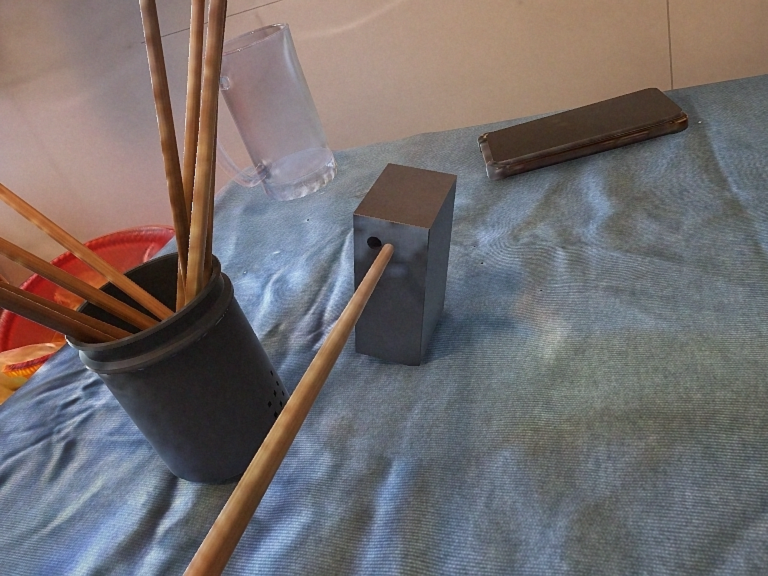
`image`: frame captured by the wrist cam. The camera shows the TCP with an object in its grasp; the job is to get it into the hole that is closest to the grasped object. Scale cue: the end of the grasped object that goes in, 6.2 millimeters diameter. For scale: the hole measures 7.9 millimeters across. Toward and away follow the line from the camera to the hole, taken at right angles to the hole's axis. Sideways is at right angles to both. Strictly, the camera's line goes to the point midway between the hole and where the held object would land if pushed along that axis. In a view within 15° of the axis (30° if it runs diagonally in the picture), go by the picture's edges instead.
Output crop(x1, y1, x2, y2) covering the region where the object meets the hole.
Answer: crop(350, 210, 450, 310)
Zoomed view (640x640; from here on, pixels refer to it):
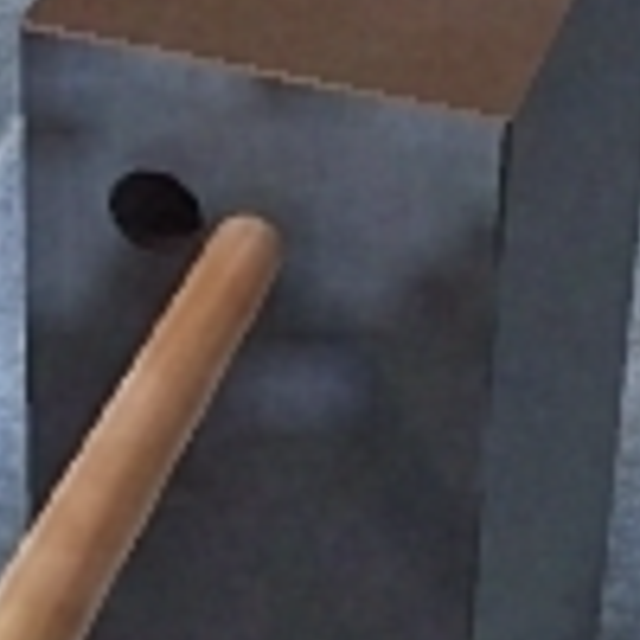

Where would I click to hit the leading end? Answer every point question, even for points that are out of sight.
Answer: (251, 242)

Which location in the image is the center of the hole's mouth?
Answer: (155, 212)

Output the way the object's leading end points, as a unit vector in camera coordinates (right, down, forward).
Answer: [0.23, -0.45, 0.86]

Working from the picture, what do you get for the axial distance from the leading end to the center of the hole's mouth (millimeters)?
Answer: 2.6 mm

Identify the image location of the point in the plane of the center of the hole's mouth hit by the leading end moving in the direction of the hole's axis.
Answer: (261, 224)

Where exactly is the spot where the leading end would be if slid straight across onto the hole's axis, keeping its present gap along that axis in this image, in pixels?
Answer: (145, 229)

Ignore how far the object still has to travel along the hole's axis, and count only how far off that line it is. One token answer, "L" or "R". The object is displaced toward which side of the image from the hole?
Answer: R

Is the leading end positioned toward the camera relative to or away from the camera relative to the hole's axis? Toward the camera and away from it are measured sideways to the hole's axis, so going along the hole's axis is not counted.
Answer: Toward

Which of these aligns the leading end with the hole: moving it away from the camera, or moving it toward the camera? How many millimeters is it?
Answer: Away, 4.4 mm

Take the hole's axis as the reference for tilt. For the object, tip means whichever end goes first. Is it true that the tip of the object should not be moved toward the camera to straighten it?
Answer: No

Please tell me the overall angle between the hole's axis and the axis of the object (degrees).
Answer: 12 deg
